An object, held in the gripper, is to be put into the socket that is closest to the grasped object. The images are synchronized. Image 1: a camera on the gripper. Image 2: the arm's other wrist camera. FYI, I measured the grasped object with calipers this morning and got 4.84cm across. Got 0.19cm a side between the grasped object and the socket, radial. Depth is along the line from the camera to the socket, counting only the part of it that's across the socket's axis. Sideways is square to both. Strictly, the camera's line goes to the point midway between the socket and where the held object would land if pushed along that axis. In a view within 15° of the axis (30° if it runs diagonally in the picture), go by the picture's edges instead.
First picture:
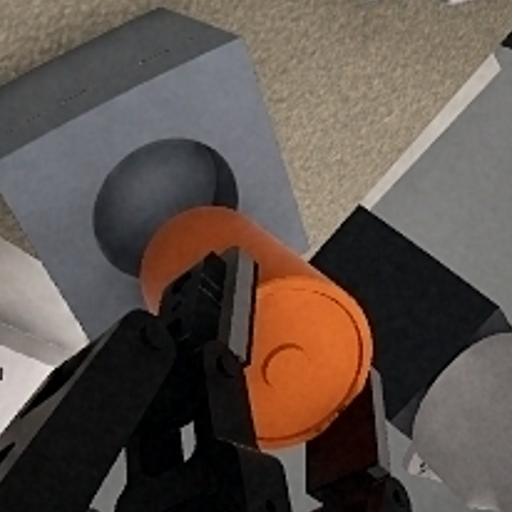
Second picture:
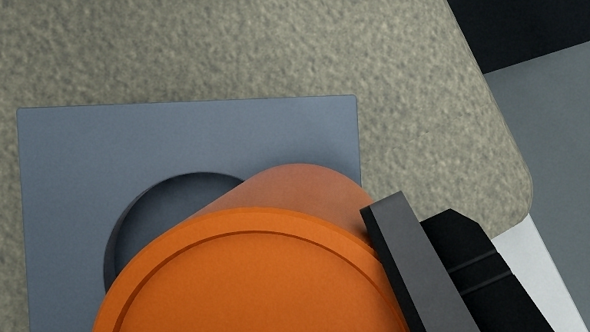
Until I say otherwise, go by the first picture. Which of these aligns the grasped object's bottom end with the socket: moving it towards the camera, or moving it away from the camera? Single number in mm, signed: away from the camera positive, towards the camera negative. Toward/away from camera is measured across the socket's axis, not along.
-25.8
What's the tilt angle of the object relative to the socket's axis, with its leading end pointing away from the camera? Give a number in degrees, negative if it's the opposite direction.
14
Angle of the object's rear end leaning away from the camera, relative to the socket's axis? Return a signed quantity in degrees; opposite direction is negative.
-14
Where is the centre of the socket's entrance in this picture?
(168,212)
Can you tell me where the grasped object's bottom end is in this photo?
(207,271)
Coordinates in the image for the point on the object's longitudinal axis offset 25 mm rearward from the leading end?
(226,295)
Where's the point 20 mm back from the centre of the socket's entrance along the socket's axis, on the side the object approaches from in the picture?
(189,236)
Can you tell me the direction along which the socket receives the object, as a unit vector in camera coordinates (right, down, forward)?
[-0.42, -0.51, 0.75]
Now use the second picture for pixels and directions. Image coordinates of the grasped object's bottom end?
(299,252)
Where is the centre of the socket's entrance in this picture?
(203,268)
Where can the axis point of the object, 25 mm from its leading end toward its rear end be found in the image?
(292,277)
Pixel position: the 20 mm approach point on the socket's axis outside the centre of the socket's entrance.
(204,282)
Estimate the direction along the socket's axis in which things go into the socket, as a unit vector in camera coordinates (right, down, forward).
[-0.16, 0.00, 0.99]
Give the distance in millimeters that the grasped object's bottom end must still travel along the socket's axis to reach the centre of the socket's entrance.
6.1 mm
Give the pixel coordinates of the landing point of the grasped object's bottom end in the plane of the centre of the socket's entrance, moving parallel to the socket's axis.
(296,249)
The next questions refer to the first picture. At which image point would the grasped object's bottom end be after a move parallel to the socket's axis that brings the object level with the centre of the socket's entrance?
(200,264)
